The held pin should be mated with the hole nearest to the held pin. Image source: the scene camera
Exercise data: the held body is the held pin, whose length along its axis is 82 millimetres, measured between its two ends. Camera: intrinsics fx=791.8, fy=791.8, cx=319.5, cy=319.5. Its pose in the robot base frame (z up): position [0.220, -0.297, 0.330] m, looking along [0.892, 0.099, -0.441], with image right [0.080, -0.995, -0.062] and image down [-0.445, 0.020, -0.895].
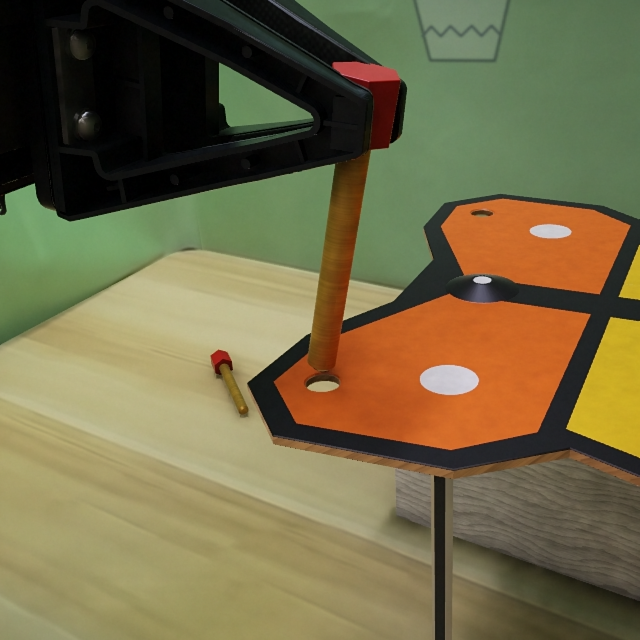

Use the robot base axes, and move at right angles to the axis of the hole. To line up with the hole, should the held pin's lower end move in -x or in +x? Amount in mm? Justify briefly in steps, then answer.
Move right ≈ 0.3 mm, along [0.11, -0.99, 0.00]
Move away from the camera ≈ -2.3 mm, along [0.99, 0.11, 0.00]
x: 0.3 × 0.11 + -2.3 × 0.99 = -2.2 mm
Answer: -x, 2.2 mm
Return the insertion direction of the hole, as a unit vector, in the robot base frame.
[0.00, 0.00, -1.00]
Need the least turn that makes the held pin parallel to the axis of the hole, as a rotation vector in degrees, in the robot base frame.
[-11, 5, 0]
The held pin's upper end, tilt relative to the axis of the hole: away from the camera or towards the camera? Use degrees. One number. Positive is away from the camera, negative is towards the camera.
-6
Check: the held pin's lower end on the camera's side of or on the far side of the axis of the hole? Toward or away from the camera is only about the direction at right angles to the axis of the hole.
Far side
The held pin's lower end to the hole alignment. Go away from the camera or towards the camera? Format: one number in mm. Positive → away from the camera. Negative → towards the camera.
-2.3
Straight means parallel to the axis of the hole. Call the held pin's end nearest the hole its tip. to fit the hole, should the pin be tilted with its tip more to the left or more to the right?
right
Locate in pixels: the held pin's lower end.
[320, 366]
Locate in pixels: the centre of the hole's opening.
[322, 381]
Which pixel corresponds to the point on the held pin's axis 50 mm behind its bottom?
[346, 201]
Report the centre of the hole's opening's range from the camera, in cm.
22.2 cm
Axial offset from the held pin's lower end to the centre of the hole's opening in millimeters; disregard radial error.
3.8 mm
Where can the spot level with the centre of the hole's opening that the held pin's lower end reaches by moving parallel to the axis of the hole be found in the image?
[321, 377]
